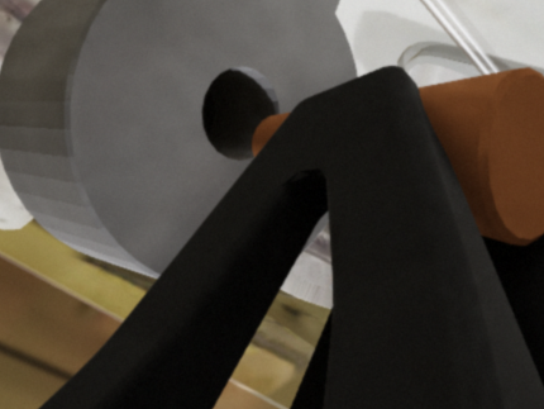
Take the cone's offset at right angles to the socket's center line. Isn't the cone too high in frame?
No

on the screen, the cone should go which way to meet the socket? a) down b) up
b

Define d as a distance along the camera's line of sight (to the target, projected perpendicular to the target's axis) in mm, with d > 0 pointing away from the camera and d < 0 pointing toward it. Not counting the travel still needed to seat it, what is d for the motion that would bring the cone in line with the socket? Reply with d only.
4
